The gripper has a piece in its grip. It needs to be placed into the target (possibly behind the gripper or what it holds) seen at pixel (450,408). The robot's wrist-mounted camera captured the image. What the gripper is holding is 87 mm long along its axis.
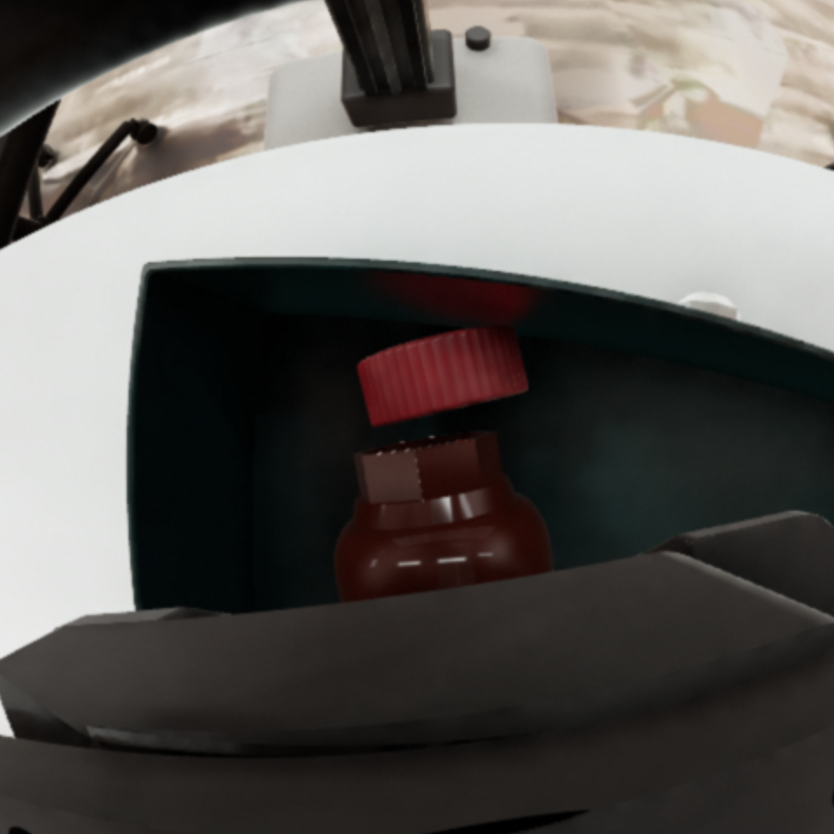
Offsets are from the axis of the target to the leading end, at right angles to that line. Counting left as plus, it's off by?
7 mm
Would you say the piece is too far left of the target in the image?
Yes
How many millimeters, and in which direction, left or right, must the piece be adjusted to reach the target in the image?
7 mm, right
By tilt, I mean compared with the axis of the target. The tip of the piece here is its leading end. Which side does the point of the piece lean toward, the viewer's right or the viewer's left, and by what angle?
The viewer's right, 5°
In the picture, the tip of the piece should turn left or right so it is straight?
left
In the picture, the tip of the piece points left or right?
right
